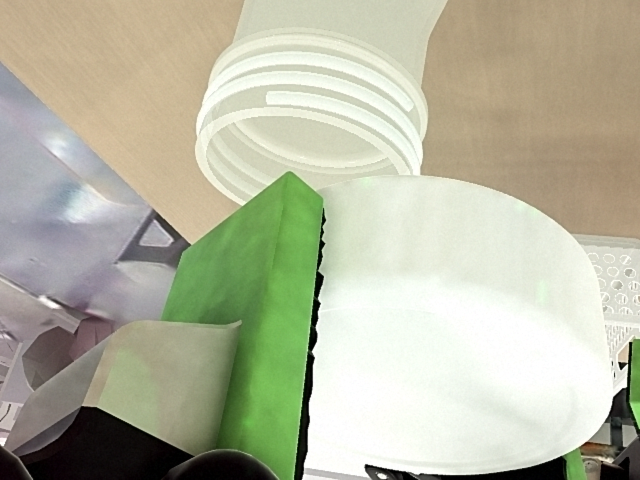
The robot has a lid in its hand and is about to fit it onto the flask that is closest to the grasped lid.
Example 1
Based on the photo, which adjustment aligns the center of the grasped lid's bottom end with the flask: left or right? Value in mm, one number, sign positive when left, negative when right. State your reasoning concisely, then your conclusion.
Leading end at (414, 296), flask at (302, 176)
Gap along the axis ≈ 28.5 mm
Pushed straight on, it lands at (431, 149)
Its miss has a component of 121.8 px right
Scale that way ≈ 5.17 px/mm
Offset = 121.8 / 5.17 = 23.6 mm
Answer: 23.6
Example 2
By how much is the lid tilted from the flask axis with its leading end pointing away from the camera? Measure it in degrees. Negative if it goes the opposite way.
15
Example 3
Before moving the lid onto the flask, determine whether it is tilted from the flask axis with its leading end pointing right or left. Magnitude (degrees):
1° right
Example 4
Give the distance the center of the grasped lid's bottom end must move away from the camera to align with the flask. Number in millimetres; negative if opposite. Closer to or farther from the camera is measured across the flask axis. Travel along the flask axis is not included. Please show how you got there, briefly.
Leading end at (414, 296), flask at (302, 176)
Gap along the axis ≈ 28.5 mm
Pushed straight on, it lands at (431, 149)
Its miss has a component of 46.7 px towards the camera
Scale that way ≈ 2.81 px/mm
Offset = 46.7 / 2.81 = 16.6 mm
Answer: 16.6
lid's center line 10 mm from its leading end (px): (408, 350)
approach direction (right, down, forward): [0.17, -0.89, 0.42]
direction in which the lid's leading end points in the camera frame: [0.18, -0.75, 0.64]
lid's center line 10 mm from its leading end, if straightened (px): (407, 356)
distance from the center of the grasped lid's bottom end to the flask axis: 28.8 mm
